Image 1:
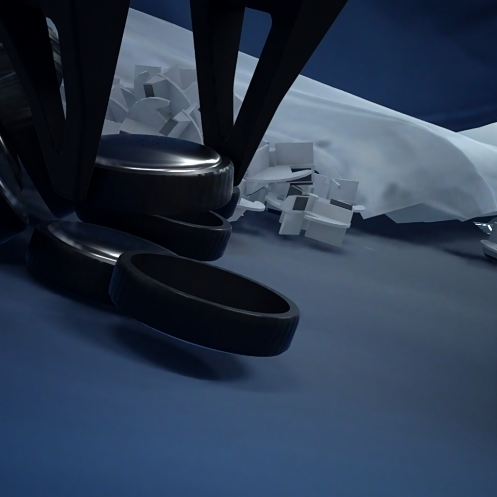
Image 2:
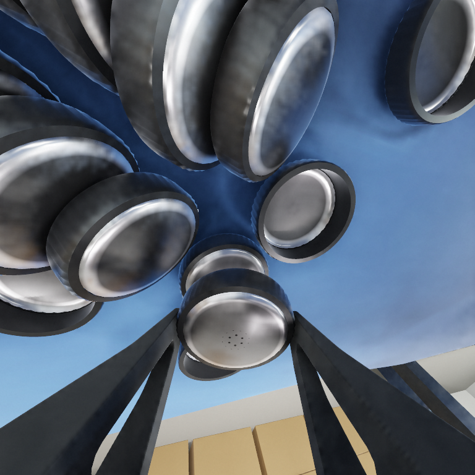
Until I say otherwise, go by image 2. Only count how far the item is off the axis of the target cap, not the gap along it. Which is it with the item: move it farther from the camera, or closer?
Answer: Move it closer to the camera, 3.2 mm.

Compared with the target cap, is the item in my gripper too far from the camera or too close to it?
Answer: It's too far from the camera.

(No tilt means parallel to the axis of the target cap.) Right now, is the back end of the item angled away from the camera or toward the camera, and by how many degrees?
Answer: Toward the camera, 6 degrees

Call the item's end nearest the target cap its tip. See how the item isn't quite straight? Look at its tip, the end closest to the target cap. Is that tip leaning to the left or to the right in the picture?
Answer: Right
